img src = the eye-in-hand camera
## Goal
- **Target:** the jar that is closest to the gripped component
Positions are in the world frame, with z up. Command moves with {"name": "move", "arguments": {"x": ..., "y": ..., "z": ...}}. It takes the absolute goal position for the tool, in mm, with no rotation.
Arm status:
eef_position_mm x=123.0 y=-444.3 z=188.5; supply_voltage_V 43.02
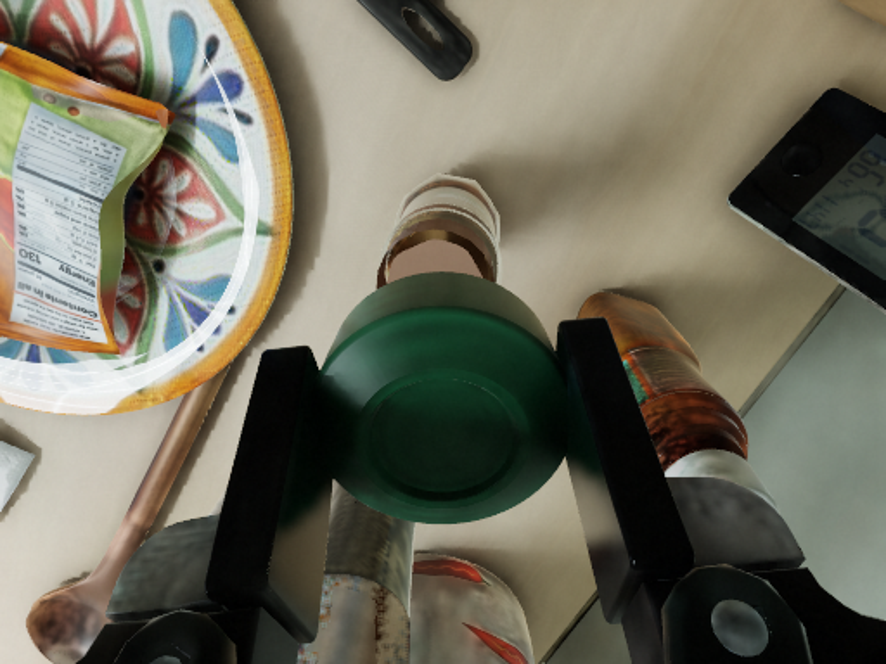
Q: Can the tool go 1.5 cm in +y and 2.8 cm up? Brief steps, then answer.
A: Now at x=123.0 y=-444.3 z=188.5
Move by x=0.0 y=15.0 z=28.0
x: 123.0 + 0.0 = 123.0
y: -444.3 + 15.0 = -429.3
z: 188.5 + 28.0 = 216.5
Answer: {"name": "move", "arguments": {"x": 123.0, "y": -429.3, "z": 216.5}}
